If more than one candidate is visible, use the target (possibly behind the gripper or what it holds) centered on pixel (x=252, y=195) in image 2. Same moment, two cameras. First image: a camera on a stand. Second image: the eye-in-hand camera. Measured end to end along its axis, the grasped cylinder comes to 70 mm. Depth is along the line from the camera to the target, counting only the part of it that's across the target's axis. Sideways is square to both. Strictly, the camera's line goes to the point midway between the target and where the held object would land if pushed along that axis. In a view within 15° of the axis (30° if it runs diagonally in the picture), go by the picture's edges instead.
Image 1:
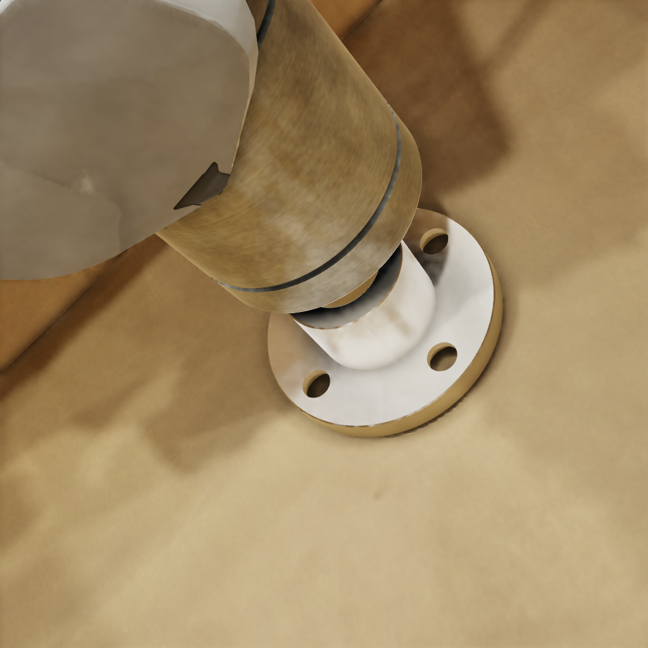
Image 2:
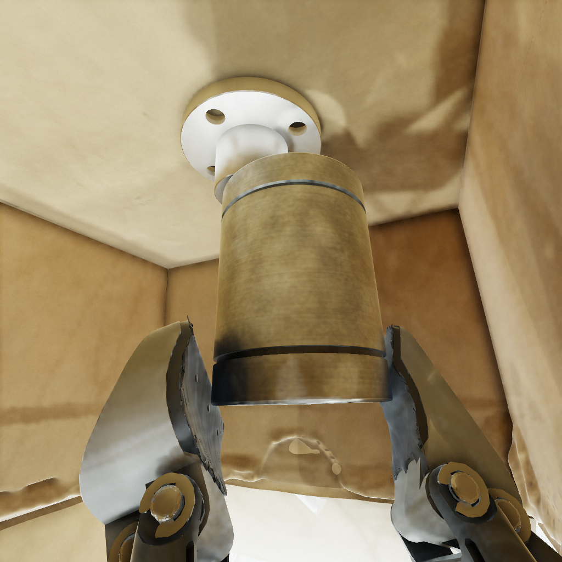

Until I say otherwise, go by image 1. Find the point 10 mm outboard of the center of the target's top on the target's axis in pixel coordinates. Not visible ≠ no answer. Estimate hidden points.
(318, 243)
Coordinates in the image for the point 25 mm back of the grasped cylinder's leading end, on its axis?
(251, 142)
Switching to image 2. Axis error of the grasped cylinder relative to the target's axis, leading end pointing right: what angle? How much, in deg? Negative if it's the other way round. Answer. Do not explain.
0
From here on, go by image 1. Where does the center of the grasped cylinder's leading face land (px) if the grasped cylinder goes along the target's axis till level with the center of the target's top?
(321, 215)
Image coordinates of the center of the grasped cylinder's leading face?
(313, 206)
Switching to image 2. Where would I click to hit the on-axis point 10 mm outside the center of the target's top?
(252, 219)
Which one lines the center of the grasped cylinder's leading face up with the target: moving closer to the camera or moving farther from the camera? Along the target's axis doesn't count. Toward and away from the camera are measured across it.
farther
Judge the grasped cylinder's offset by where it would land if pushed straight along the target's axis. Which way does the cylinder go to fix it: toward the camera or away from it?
Away from the camera, 1 mm.
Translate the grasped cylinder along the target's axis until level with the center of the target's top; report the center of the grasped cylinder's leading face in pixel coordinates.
(291, 193)
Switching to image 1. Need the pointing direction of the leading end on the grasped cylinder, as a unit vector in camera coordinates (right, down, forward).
[0.48, 0.41, 0.77]
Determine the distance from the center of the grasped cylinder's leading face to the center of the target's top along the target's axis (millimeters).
4 mm
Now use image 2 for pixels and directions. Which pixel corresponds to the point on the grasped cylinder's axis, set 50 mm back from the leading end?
(297, 335)
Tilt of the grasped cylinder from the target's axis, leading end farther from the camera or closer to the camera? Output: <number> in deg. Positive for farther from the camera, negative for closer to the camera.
+4
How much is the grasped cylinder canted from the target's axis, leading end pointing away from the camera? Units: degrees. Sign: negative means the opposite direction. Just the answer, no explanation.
+4
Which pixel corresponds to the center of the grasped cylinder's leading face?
(292, 202)
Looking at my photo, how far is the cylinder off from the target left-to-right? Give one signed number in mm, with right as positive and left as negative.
+15 mm
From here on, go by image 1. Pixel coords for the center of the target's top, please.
(338, 268)
